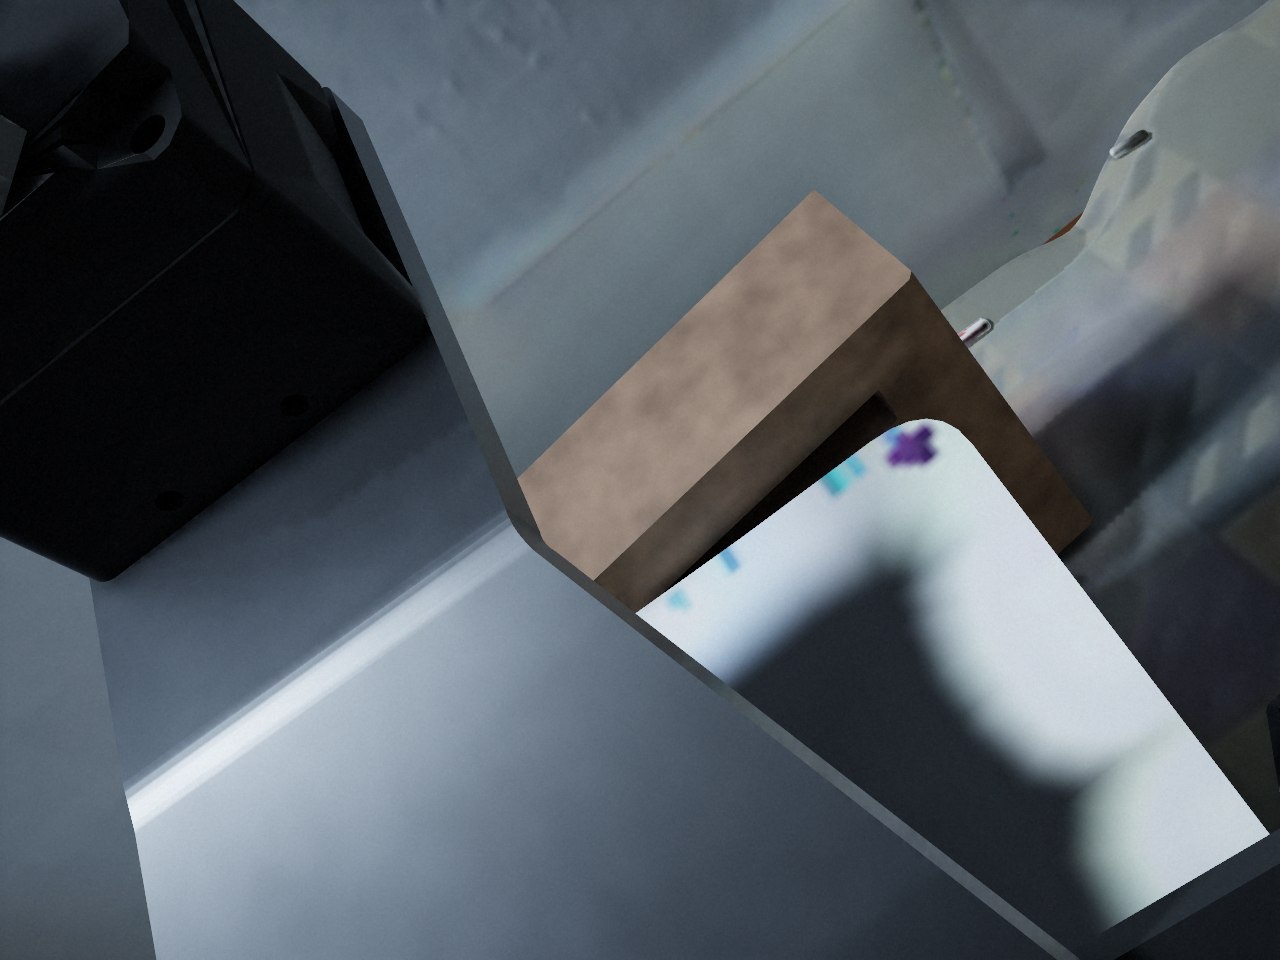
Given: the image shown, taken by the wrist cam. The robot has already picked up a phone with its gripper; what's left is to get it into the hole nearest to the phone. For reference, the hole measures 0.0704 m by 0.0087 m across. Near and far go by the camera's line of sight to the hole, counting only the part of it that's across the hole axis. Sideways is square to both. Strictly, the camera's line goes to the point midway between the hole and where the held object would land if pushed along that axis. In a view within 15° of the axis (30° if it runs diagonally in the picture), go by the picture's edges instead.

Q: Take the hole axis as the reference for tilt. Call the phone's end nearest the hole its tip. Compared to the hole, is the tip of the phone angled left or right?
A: Right.

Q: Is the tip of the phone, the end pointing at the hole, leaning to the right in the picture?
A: Yes

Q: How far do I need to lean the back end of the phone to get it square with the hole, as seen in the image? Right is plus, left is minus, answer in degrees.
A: 9°

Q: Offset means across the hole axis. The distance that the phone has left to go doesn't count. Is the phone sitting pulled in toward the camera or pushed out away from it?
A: Pulled in toward the camera, 3.0 mm.

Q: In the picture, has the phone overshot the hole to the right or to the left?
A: It has overshot to the right.

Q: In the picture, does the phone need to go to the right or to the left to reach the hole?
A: It needs to go to the left.
